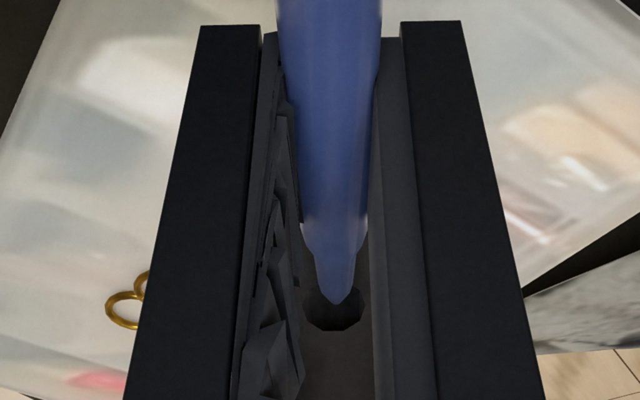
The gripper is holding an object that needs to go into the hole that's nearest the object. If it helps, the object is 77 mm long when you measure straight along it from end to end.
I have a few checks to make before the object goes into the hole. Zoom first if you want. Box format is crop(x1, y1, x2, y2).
crop(240, 70, 500, 330)
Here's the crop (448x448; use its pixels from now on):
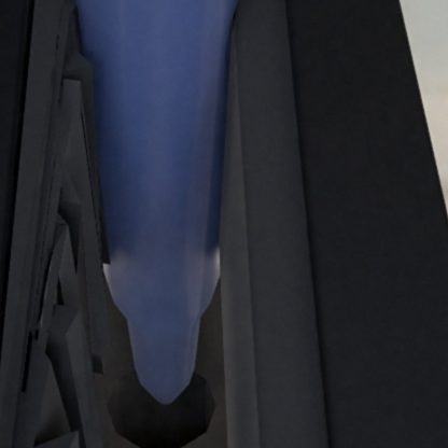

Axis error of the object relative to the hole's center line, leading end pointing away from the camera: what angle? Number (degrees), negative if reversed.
13

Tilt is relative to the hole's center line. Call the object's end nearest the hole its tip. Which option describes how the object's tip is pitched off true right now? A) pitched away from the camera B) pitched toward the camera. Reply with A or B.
A

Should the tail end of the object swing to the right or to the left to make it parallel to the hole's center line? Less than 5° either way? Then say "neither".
neither

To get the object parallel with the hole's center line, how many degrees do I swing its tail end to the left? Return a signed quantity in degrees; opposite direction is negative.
0
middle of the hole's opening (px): (161, 405)
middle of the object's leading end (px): (165, 395)
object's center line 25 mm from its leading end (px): (162, 285)
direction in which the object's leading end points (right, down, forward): [0.03, 0.52, 0.86]
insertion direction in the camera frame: [0.04, 0.69, 0.72]
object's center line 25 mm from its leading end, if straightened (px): (159, 235)
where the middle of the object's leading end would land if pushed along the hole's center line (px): (165, 406)
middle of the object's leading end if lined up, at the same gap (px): (160, 394)
